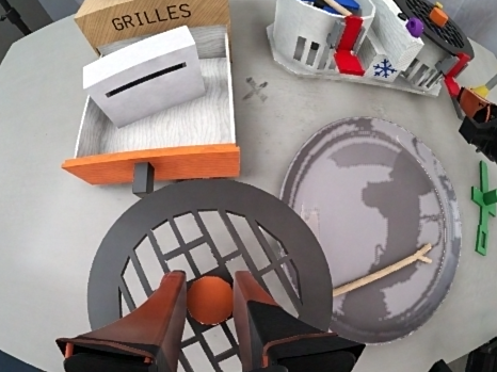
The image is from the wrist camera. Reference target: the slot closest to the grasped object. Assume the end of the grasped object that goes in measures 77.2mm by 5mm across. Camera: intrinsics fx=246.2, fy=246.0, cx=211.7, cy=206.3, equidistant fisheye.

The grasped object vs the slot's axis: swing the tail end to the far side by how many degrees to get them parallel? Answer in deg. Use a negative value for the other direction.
6
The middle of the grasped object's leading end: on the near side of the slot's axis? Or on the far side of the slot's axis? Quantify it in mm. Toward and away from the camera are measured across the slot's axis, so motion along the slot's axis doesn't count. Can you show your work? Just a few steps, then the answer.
Leading end at (157, 191), slot at (144, 79)
Gap along the axis ≈ 131.6 mm
Pushed straight in, it lands at (127, 60)
Its miss has a component of 22.4 px to the near side
Scale that way ≈ 0.75 px/mm
Offset = 22.4 / 0.75 = 29.9 mm
So: Near side, 29.9 mm
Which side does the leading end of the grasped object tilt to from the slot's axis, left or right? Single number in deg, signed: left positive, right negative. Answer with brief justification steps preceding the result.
Leading end at (157, 191)
50 mm back along its center line: (191, 262)
If it were straight, that would be at (180, 267)
The difference has a component of 12.1 px right
At about 1.69 px/mm, that's 12.1 / 1.69 = 7.2 mm
Its tail end leans asin(7.2 / 50) = 8° that way, so its leading end points left
So: 8
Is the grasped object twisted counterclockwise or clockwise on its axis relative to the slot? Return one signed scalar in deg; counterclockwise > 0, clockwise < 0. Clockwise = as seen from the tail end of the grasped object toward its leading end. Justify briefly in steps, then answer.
Across its leading end, its midline runs from (136, 201) to (178, 181)
Matched to the slot, that would run from (138, 202) to (178, 180)
So it's rolled about 9° clockwise
So: -9
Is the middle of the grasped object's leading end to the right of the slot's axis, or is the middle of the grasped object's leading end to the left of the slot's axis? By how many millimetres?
Left, 12.6 mm
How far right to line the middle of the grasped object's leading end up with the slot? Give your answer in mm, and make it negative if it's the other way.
12.6
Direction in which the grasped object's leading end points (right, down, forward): [-0.45, -0.84, 0.30]
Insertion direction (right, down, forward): [-0.32, -0.92, 0.23]
